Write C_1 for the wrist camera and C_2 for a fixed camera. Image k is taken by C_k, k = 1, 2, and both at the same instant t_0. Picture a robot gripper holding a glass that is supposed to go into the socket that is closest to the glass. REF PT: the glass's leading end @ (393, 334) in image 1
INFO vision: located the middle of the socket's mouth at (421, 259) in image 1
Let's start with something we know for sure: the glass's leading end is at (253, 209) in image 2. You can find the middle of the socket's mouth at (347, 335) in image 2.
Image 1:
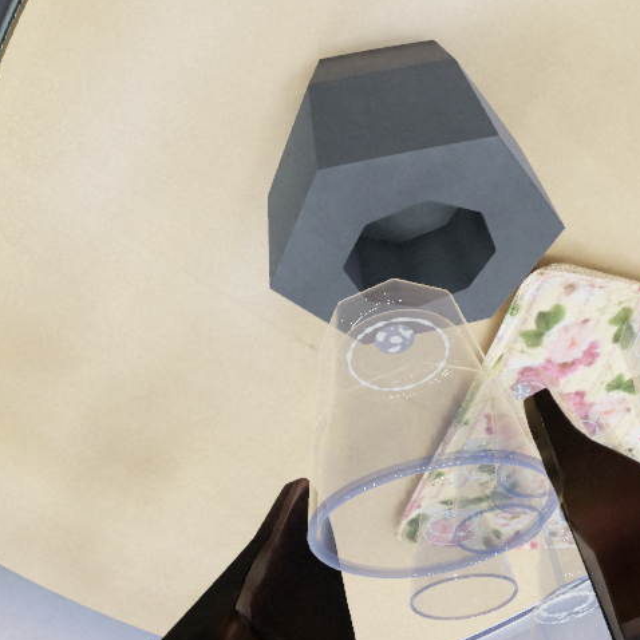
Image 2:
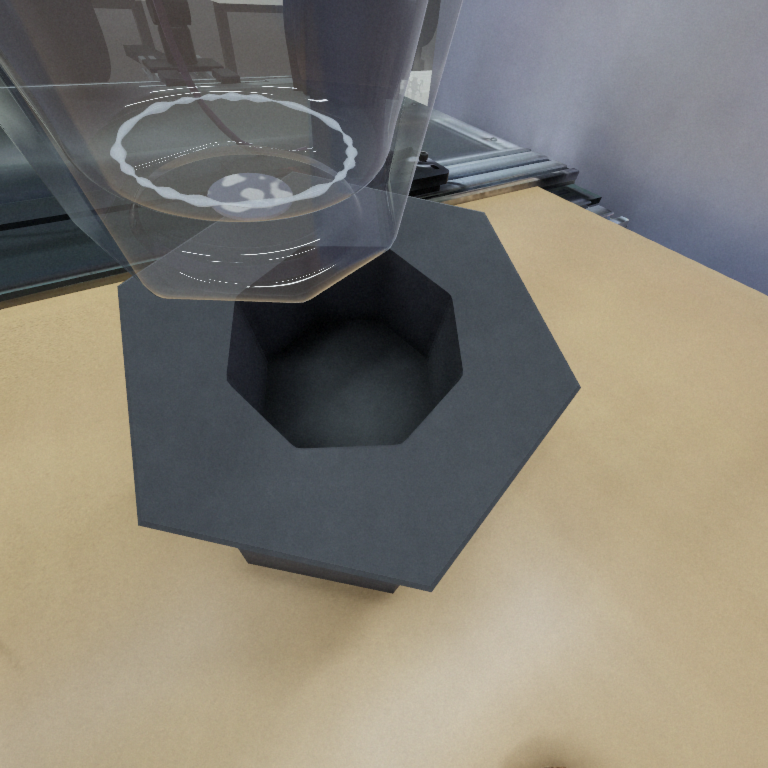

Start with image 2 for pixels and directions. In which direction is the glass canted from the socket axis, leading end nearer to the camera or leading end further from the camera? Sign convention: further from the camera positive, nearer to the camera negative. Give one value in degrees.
-11

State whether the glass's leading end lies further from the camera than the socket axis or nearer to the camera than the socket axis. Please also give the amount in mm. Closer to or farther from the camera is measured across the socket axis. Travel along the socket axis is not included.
Further, 8.6 mm

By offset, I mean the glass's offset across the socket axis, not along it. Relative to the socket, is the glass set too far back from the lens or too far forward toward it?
Too far back from the lens, 8.6 mm.

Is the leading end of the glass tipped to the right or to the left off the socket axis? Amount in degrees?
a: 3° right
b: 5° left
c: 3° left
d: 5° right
b

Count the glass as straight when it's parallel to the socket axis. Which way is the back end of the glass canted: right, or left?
It's canted right.
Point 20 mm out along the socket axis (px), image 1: (433, 301)
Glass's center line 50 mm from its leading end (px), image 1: (421, 459)
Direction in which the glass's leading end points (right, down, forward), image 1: [-0.13, -0.55, 0.82]
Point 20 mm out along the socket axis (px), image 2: (344, 283)
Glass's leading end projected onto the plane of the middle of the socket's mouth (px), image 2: (285, 313)
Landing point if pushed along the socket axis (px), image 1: (378, 264)
